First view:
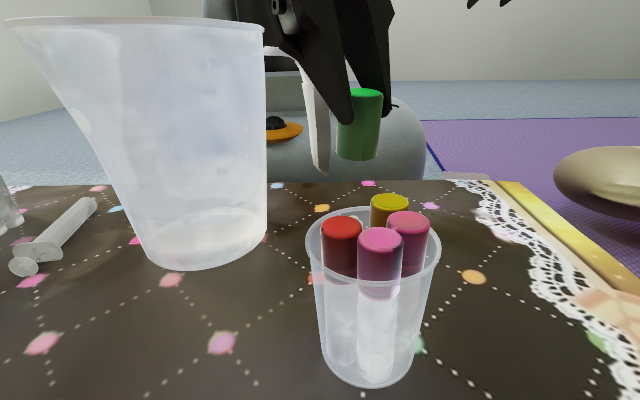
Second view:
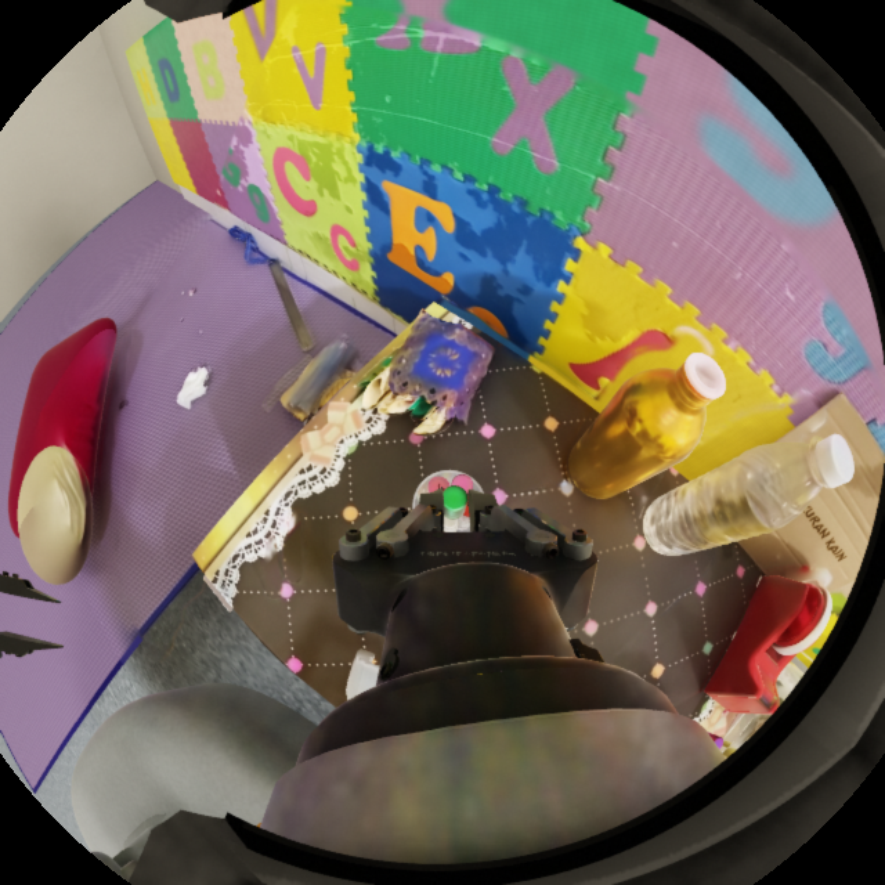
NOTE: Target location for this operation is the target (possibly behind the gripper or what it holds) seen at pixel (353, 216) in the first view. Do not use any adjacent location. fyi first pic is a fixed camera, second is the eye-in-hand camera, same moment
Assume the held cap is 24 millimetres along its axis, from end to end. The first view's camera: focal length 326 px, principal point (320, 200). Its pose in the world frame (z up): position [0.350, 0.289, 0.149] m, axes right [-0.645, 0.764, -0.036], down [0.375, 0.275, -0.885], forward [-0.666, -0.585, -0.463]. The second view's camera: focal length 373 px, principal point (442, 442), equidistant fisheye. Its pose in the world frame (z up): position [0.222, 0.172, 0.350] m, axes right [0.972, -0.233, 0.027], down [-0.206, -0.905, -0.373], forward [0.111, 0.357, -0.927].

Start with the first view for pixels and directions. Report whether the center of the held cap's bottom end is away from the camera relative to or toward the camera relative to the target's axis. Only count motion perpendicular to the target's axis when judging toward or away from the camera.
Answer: Toward
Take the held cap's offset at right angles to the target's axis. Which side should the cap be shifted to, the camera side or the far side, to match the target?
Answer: The far side, 2 mm.
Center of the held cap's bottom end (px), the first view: (356, 152)
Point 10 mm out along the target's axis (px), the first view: (353, 196)
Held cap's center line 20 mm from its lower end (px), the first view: (360, 101)
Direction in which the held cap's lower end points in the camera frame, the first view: [-0.02, 0.86, 0.51]
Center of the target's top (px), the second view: (450, 518)
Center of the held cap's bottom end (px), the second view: (453, 507)
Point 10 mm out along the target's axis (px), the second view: (451, 516)
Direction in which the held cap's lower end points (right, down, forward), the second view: [-0.02, 0.44, 0.90]
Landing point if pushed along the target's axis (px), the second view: (450, 516)
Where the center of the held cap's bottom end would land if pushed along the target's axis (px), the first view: (355, 218)
